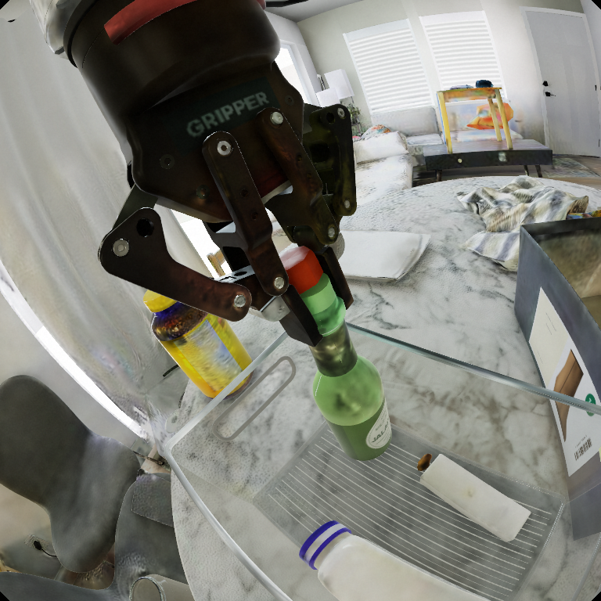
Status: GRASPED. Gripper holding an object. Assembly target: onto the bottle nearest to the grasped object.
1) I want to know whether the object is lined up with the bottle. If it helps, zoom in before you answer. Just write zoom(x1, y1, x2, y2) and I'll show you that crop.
zoom(250, 230, 350, 330)
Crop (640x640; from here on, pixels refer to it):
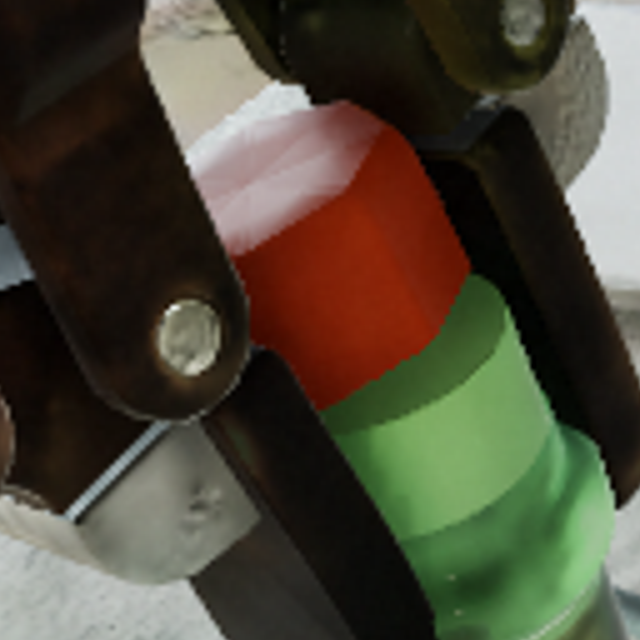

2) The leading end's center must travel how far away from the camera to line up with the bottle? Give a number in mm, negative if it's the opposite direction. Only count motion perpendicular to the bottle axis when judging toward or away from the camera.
-3.4

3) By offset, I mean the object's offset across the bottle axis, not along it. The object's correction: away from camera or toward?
Toward the camera.
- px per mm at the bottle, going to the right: 13.0
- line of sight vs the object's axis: 62°
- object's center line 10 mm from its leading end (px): (267, 221)
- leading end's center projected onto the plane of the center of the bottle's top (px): (329, 337)
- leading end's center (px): (323, 322)

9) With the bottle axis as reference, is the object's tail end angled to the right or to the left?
left

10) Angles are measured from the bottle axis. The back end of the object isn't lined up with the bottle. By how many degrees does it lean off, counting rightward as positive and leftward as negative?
-6°

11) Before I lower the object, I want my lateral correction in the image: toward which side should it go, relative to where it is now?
The right.

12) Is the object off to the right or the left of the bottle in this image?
The left
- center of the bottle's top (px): (370, 345)
